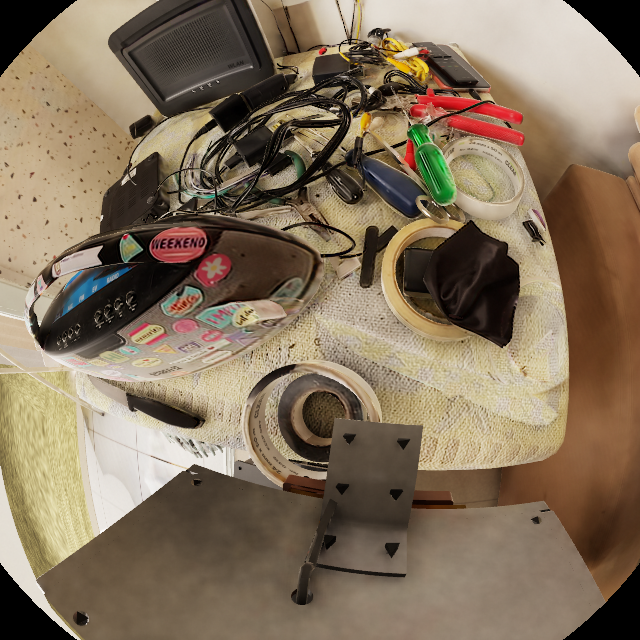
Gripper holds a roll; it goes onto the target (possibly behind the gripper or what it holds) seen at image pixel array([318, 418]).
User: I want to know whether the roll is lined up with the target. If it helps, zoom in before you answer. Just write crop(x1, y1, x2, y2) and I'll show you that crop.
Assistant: crop(230, 310, 410, 490)
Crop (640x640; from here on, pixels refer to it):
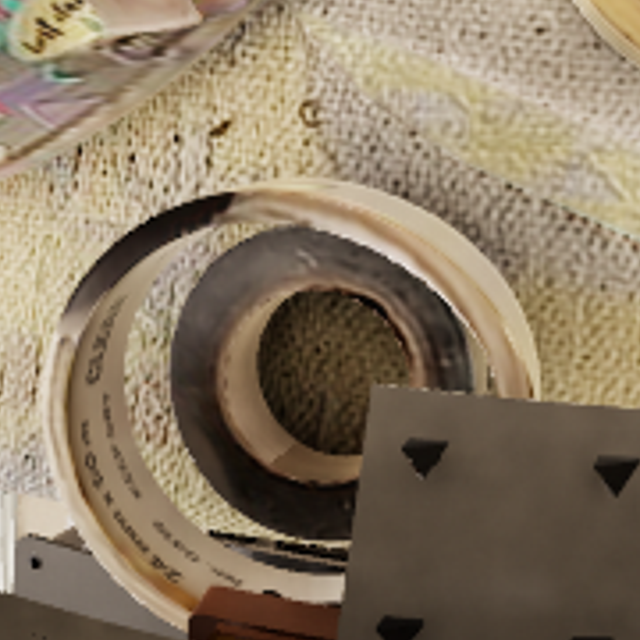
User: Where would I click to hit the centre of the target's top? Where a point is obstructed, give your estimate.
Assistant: [316, 386]
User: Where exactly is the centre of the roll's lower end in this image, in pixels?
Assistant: [309, 396]
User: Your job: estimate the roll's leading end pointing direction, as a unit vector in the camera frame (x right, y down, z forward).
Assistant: [0.22, 0.09, 0.97]
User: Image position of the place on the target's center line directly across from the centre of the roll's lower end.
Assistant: [307, 392]
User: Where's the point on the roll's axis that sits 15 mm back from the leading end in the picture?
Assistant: [291, 416]
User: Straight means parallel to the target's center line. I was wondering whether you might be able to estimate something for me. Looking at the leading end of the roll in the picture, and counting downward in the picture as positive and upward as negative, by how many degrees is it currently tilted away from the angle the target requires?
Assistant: -6°
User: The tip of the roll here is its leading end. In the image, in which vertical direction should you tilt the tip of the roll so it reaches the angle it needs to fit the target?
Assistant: Down
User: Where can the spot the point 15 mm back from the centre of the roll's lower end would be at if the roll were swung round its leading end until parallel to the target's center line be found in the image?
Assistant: [291, 409]
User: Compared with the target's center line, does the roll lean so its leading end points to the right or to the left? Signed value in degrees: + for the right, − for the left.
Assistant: 0
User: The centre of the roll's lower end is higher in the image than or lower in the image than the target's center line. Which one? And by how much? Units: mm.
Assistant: 1 mm lower
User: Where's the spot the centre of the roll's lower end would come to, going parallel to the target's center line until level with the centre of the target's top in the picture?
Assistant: [318, 390]
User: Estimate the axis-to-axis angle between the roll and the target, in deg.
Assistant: 6
